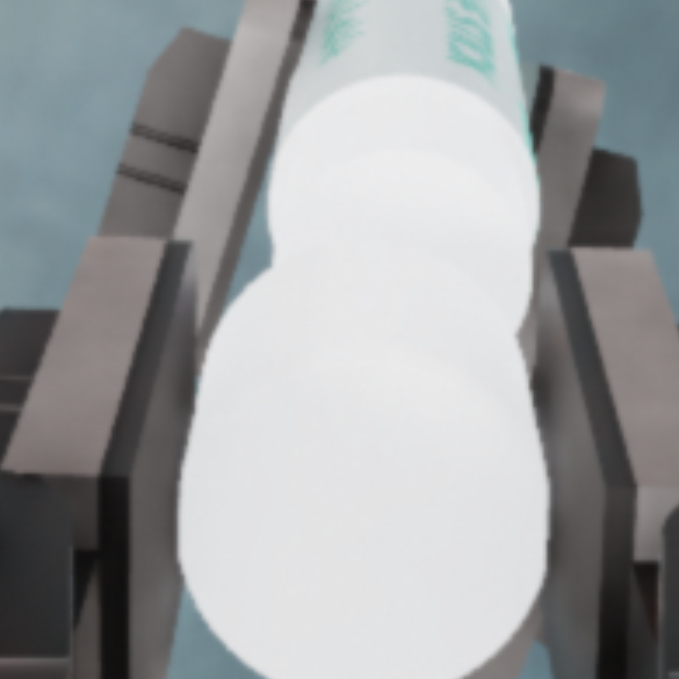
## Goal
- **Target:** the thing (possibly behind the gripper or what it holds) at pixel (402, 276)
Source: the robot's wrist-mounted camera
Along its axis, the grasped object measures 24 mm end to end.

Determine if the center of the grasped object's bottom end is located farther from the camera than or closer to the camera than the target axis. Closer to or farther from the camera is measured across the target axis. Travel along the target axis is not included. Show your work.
Leading end at (364, 397), target at (402, 276)
Gap along the axis ≈ 14.7 mm
Pushed straight on, it lands at (367, 321)
Its miss has a component of 46.2 px farther from the camera
Scale that way ≈ 12.19 px/mm
Offset = 46.2 / 12.19 = 3.8 mm
Answer: Farther

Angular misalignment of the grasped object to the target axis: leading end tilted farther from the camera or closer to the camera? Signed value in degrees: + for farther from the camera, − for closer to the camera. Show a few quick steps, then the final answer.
If it were straight, the grasped object would be seen about 23° from end-on
It's seen about 19° from end-on
Its rear end leans 23 - 19 = 4° closer to the camera, so its leading end points farther from the camera
Answer: 4

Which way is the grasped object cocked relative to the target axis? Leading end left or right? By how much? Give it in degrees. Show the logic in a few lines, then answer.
Leading end at (364, 397)
20 mm back along its center line: (363, 505)
If it were straight, that would be at (358, 525)
The difference has a component of 5.1 px right
At about 15.76 px/mm, that's 5.1 / 15.76 = 0.3 mm
Its rear end leans asin(0.3 / 20) = 1° that way, so its leading end points left
Answer: Left, 1°

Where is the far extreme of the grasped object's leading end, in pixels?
(360, 554)

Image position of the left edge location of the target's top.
(270, 272)

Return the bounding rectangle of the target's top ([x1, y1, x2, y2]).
[271, 151, 532, 397]

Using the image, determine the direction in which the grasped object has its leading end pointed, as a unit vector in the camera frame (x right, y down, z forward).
[0.01, -0.13, 0.99]

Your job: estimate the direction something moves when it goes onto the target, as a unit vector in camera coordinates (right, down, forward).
[0.03, -0.19, 0.98]
